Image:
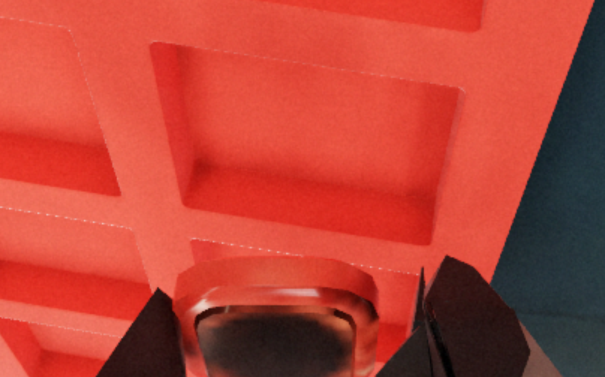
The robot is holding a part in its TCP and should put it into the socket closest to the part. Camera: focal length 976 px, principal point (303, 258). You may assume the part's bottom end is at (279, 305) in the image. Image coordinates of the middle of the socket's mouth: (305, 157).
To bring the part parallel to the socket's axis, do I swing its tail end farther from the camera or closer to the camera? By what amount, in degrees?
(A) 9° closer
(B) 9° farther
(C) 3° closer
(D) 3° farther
D
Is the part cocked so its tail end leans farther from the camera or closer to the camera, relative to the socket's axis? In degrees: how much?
closer, 3°
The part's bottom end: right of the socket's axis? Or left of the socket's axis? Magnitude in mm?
0 mm
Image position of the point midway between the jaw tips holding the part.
(282, 321)
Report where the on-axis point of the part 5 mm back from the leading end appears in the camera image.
(278, 332)
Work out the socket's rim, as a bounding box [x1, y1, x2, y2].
[148, 41, 476, 248]
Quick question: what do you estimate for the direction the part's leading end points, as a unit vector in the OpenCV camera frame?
[0.02, -0.86, 0.51]
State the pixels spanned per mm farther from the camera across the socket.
3.1
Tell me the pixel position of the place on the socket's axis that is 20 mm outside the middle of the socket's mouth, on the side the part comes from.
(286, 251)
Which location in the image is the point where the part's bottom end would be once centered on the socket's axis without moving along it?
(276, 303)
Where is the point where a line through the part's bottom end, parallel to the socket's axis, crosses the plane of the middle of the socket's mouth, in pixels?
(307, 159)
